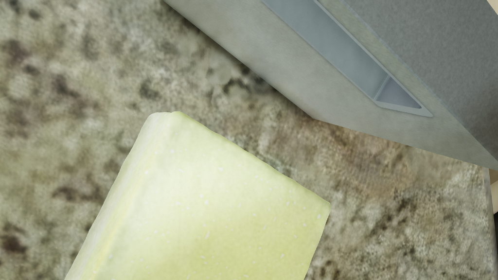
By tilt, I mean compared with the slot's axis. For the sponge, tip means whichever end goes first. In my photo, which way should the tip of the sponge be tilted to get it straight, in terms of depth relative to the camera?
Toward the camera

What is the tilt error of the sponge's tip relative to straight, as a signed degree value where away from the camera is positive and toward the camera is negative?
+8°

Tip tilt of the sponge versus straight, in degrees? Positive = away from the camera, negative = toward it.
+8°

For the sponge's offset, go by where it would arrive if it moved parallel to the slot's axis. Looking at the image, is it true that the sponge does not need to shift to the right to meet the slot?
No

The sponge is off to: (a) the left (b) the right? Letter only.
a

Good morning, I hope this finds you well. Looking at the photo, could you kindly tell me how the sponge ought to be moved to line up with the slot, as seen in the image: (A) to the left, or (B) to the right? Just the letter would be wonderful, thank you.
B

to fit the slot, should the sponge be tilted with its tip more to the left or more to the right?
right

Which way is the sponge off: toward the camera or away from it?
Away from the camera, 19.5 mm.
